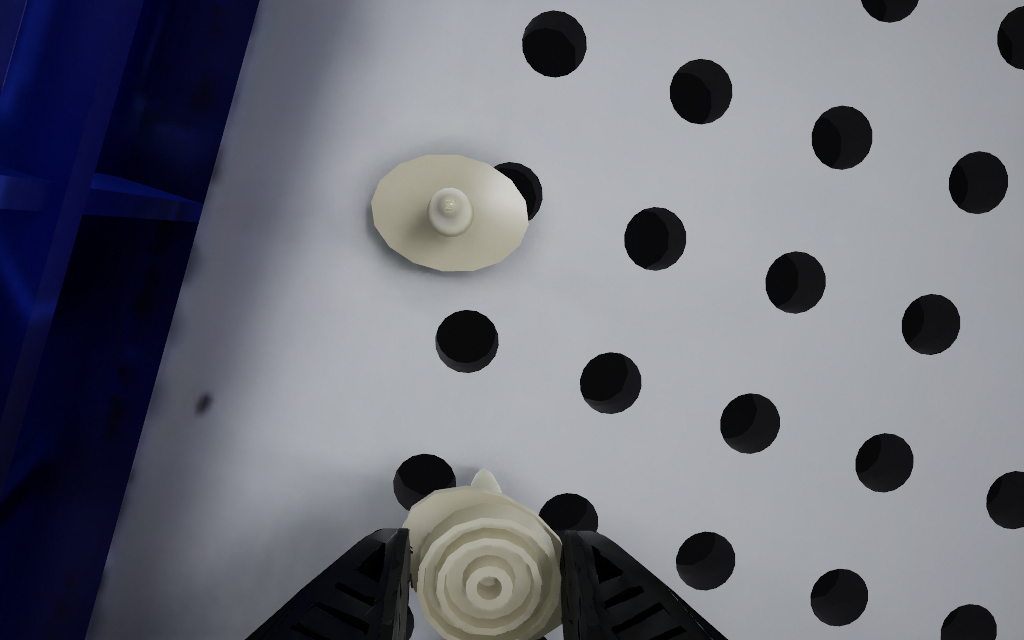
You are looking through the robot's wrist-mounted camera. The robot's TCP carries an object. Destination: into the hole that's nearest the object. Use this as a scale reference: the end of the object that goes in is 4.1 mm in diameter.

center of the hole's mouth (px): (424, 484)
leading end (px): (483, 468)
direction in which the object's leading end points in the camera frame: [-0.05, -0.19, 0.98]
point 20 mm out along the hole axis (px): (420, 525)
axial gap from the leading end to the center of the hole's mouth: 2 mm
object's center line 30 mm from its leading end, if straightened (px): (492, 532)
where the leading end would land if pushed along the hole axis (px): (482, 464)
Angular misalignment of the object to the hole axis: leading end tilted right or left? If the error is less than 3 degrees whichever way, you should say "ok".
ok
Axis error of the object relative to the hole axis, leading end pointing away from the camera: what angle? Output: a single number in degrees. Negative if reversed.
-5
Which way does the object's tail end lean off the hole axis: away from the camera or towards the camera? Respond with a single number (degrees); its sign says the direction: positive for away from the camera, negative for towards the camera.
+5
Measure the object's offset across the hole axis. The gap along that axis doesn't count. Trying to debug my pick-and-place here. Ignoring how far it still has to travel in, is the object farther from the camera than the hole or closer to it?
Closer
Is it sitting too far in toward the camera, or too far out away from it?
Too far in toward the camera
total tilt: 5 degrees
